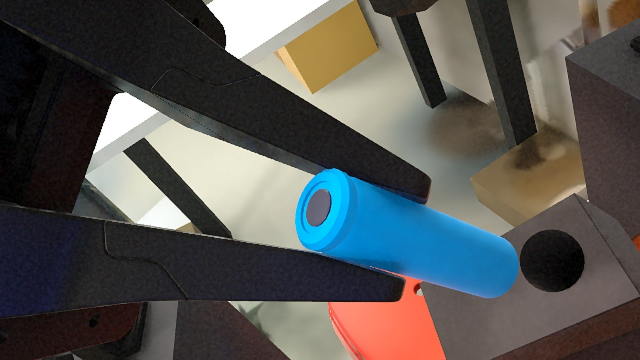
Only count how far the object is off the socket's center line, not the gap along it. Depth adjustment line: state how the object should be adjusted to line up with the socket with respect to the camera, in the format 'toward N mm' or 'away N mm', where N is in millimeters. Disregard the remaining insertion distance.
toward 1.8 mm

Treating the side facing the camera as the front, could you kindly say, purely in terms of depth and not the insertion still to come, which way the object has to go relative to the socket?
Toward the front

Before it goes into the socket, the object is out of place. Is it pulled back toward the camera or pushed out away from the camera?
Pushed out

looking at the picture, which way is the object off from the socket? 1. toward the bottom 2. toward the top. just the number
1

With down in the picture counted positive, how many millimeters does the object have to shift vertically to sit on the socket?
-6.1 mm

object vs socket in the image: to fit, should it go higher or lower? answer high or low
high

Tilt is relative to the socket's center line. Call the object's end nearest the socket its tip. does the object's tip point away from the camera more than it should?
no
